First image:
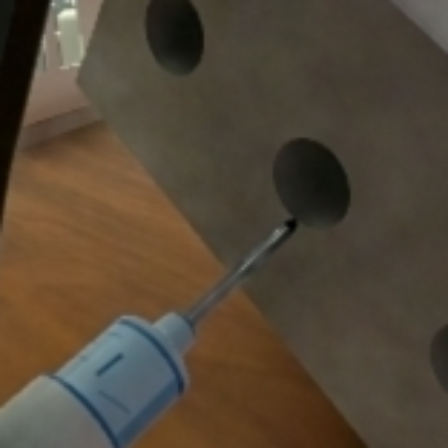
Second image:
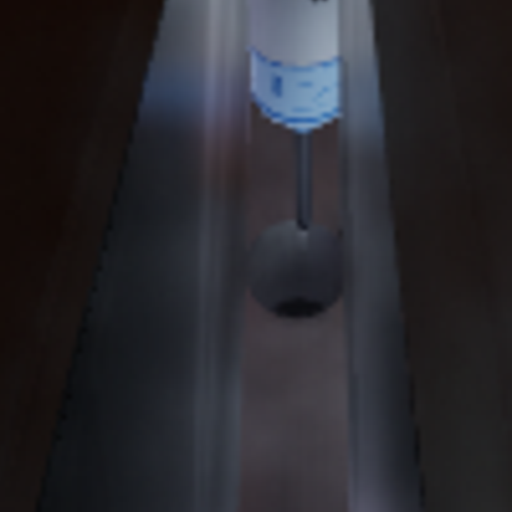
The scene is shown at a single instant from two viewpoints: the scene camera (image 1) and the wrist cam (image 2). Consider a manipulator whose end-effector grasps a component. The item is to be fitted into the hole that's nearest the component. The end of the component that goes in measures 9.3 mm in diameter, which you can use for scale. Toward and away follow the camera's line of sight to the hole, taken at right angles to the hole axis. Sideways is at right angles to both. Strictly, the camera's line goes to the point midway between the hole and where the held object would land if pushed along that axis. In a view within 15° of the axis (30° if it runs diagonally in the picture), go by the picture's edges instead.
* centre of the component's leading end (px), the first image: [295, 221]
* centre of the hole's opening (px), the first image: [309, 184]
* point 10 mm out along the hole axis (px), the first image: [252, 213]
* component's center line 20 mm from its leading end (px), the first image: [178, 330]
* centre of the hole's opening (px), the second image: [296, 268]
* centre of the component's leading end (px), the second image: [304, 227]
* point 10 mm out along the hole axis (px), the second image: [296, 236]
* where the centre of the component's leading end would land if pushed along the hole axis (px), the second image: [304, 235]
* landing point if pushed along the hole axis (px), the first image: [308, 214]
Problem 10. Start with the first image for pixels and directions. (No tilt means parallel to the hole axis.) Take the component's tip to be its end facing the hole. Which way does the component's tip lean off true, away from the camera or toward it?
Toward
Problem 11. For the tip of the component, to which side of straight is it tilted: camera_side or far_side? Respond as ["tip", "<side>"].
["tip", "camera_side"]
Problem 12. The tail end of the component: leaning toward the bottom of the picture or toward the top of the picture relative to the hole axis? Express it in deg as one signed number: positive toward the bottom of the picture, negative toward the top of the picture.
11.1
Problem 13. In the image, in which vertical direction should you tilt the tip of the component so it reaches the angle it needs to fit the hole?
Down
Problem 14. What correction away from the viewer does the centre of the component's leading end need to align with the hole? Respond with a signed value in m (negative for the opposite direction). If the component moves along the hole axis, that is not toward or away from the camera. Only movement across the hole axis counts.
-0.003
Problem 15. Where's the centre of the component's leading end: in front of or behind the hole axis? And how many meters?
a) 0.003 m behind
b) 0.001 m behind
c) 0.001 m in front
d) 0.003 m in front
a
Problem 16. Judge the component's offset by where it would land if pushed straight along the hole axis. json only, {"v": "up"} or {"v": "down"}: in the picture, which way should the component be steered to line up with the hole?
{"v": "up"}
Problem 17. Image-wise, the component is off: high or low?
Low
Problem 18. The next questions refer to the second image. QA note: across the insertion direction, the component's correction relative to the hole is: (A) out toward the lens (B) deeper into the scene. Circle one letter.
A
